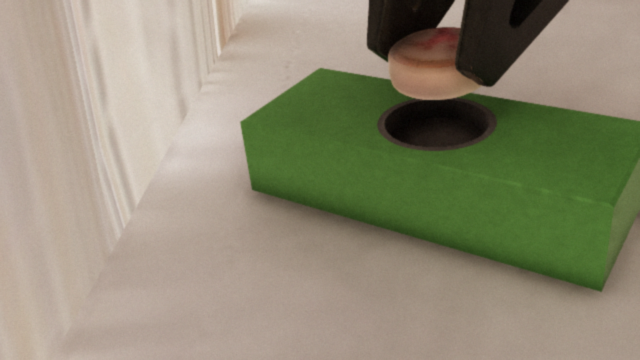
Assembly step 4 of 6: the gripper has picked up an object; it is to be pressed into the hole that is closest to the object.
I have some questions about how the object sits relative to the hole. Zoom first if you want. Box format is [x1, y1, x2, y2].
[320, 10, 510, 200]
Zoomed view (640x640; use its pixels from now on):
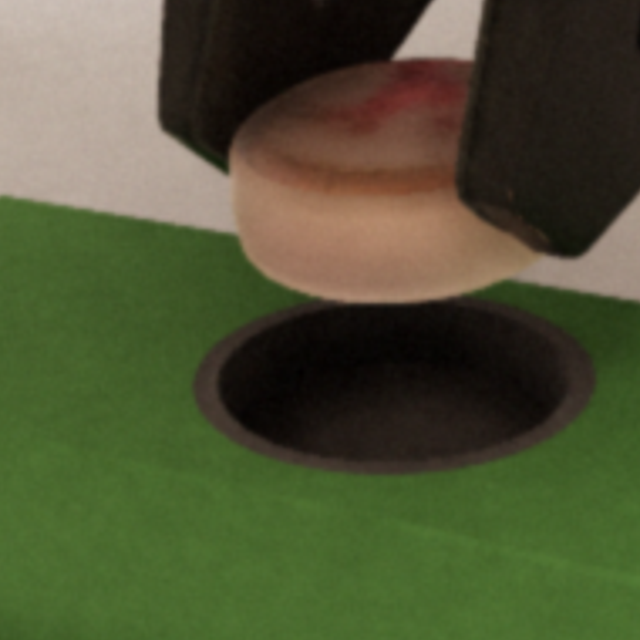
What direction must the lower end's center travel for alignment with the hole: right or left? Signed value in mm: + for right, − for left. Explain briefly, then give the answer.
Lower end at x=404, y=234, hole at x=391, y=376
Gap along the axis ≈ 11.9 mm
Pushed straight in, it lands at x=405, y=367
Its miss has a component of 14.3 px right
Scale that way ≈ 12.36 px/mm
Offset = 14.3 / 12.36 = 1.2 mm
=> -1.2
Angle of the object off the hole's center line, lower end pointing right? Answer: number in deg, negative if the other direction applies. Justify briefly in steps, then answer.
Lower end at x=404, y=234
10 mm back along its center line: x=396, y=117
If it were straight, that would be at x=403, y=115
The difference has a component of 7.0 px left
At about 13.12 px/mm, that's 7.0 / 13.12 = 0.5 mm
Its back end leans asin(0.5 / 10) = 3° that way, so its lower end points right
=> 3
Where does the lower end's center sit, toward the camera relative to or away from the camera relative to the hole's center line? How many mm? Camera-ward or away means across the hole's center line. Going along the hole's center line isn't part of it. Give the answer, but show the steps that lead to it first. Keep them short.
Lower end at x=404, y=234, hole at x=391, y=376
Gap along the axis ≈ 11.9 mm
Pushed straight in, it lands at x=405, y=367
Its miss has a component of 8.3 px away from the camera
Scale that way ≈ 5.6 px/mm
Offset = 8.3 / 5.6 = 1.5 mm
=> away, 1.5 mm
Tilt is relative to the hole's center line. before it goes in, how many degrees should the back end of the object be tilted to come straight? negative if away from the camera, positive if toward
-2°
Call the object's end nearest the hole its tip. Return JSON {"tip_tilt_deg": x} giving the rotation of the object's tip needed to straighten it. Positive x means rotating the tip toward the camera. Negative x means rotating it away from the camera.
{"tip_tilt_deg": 2}
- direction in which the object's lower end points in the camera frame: [0.15, 0.82, 0.55]
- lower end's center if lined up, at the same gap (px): x=390, y=242
